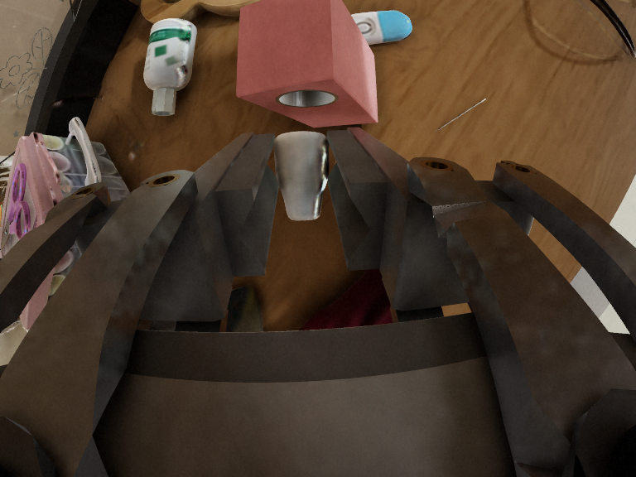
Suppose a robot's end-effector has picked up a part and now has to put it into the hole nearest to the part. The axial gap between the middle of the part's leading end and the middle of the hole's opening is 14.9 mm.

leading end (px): [300, 136]
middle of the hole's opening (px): [307, 99]
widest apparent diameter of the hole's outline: 56 px
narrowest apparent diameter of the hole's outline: 15 px
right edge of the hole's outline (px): [334, 99]
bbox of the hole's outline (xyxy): [279, 90, 334, 106]
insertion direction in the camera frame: [-0.02, -0.99, -0.17]
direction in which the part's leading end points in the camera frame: [-0.02, -0.99, -0.10]
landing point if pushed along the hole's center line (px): [300, 97]
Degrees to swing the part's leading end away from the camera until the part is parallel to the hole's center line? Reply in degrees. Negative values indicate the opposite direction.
-4
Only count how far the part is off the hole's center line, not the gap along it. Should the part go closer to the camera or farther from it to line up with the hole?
Farther
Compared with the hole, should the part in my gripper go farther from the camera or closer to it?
It should go farther from the camera.
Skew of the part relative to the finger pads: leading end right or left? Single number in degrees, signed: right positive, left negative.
2
